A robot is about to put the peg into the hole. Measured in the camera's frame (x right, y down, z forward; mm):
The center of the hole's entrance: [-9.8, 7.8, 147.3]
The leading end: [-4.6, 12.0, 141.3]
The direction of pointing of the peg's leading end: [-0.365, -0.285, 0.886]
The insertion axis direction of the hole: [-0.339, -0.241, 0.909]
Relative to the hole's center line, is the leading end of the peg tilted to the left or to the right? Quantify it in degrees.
left, 2 degrees
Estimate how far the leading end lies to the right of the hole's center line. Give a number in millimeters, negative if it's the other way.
3
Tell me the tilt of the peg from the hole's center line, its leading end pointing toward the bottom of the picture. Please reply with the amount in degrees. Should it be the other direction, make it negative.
-3
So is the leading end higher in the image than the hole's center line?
no
